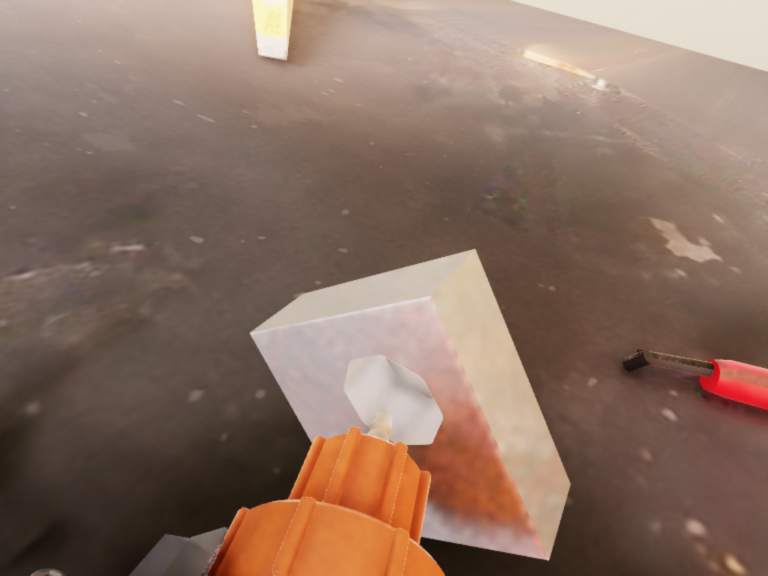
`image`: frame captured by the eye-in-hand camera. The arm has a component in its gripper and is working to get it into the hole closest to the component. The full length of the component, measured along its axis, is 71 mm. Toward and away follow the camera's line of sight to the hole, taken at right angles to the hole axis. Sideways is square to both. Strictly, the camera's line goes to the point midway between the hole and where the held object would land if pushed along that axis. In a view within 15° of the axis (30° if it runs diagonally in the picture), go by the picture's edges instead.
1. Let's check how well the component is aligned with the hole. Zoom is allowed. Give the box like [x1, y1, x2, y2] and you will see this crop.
[170, 196, 550, 576]
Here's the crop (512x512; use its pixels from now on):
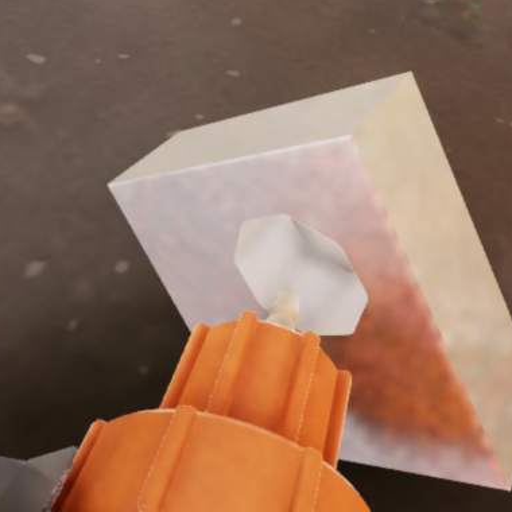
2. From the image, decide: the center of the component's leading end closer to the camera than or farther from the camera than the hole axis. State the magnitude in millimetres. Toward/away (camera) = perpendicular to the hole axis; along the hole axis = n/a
0.8 mm closer
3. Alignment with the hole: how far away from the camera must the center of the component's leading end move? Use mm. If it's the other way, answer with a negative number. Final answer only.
0.8
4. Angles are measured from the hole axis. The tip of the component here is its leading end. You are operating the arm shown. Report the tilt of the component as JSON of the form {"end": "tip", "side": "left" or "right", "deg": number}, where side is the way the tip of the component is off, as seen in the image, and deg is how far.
{"end": "tip", "side": "left", "deg": 17}
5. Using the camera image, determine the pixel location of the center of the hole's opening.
x=297, y=277
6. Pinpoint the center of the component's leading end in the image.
x=288, y=297
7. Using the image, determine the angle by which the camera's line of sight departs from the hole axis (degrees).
52
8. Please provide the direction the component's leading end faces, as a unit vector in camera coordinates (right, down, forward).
[0.23, -0.56, 0.79]
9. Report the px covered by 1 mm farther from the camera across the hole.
2.3
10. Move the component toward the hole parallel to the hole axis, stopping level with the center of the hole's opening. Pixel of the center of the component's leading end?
x=302, y=279
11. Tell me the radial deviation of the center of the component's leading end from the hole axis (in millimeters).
1.7
